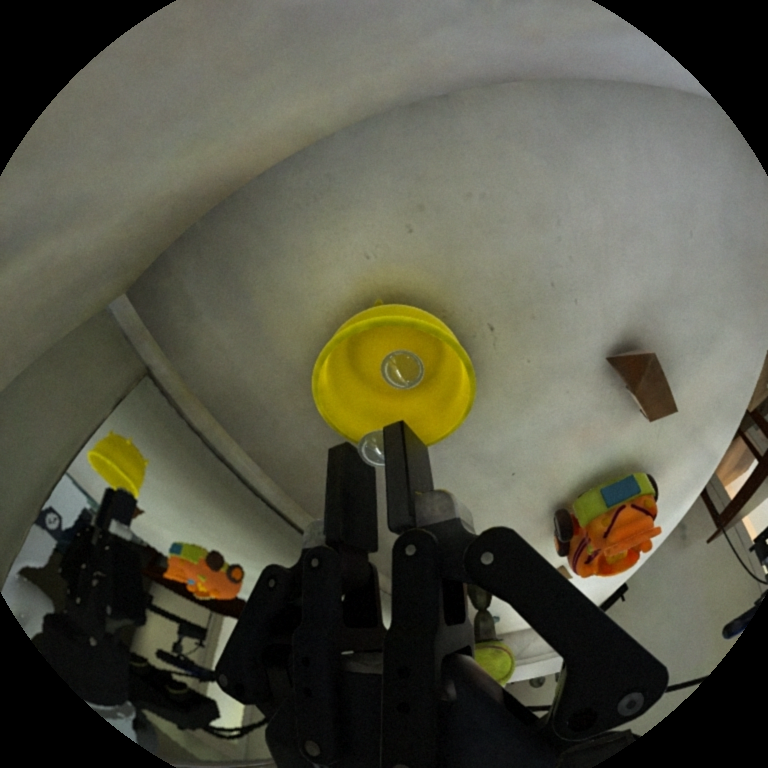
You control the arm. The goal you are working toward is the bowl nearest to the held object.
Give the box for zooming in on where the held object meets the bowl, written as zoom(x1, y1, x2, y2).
zoom(310, 330, 590, 610)
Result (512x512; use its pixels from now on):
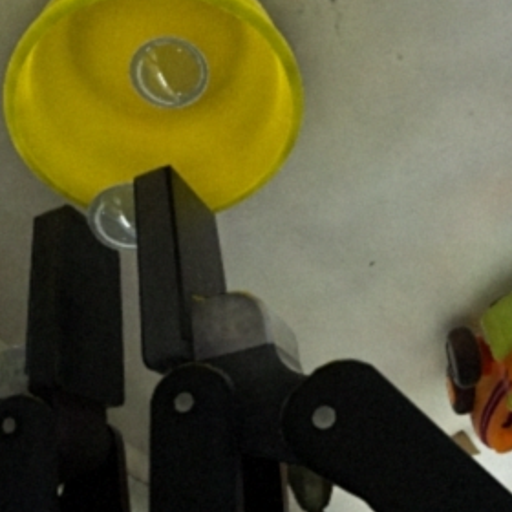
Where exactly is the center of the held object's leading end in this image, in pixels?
(135, 204)
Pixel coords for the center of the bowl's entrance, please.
(152, 123)
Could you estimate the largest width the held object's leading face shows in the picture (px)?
89
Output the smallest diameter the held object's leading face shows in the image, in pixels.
53
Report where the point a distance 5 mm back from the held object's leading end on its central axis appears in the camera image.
(135, 224)
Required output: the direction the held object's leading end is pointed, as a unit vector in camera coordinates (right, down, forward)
[-0.02, -0.67, 0.74]
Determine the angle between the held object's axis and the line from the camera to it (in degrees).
53
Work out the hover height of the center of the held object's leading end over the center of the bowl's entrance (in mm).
3
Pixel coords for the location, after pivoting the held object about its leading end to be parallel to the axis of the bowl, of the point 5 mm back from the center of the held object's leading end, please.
(133, 222)
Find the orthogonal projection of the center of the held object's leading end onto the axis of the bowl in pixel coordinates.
(152, 134)
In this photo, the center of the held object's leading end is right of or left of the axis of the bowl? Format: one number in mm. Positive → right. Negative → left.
-3
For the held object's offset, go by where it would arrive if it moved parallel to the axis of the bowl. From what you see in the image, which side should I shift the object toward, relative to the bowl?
The right
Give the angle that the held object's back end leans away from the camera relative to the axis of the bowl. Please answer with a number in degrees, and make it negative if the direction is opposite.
7
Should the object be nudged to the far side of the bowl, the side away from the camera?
No
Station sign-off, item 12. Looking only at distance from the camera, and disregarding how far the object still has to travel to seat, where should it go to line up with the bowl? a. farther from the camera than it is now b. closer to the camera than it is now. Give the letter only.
b
